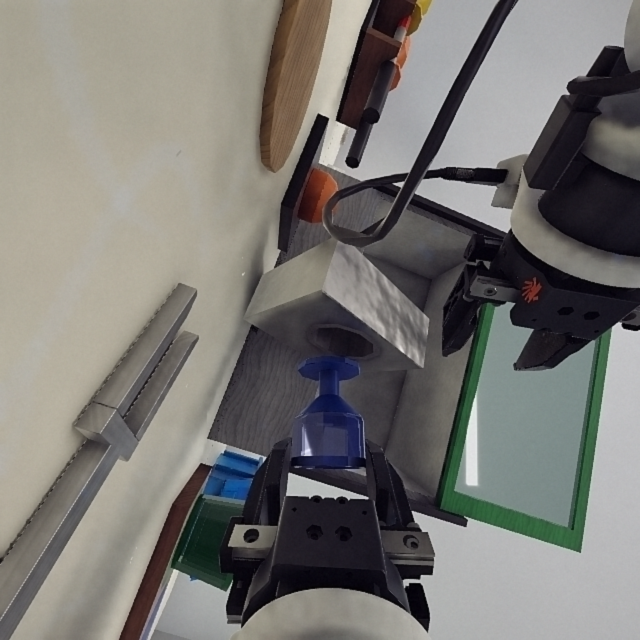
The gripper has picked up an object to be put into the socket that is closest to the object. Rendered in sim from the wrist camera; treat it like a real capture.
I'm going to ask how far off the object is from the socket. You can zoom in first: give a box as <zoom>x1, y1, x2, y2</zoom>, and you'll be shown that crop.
<zoom>210, 290, 430, 510</zoom>
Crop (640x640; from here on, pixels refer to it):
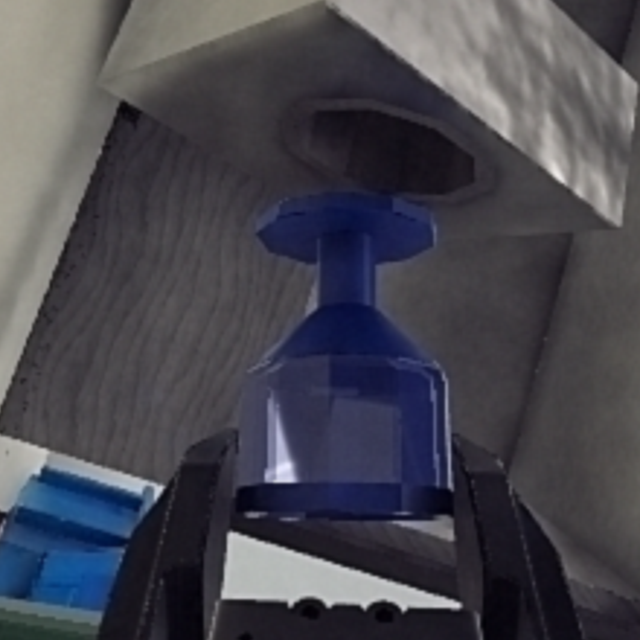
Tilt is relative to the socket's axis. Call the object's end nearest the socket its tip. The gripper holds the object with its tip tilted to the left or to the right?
The tip is tilted to the left.
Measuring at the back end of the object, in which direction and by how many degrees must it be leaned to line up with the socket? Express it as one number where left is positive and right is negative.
+14°
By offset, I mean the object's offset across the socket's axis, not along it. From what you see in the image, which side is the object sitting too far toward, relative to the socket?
The left
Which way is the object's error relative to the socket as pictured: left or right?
Left
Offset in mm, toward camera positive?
-11 mm
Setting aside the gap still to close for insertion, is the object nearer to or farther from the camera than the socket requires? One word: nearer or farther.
farther
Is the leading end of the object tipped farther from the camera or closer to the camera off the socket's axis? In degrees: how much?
1° farther
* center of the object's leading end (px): (346, 224)
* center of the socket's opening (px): (384, 154)
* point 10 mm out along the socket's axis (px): (374, 192)
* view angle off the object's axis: 71°
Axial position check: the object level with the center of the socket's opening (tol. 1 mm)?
no
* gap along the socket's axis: 15 mm
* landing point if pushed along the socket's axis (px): (362, 167)
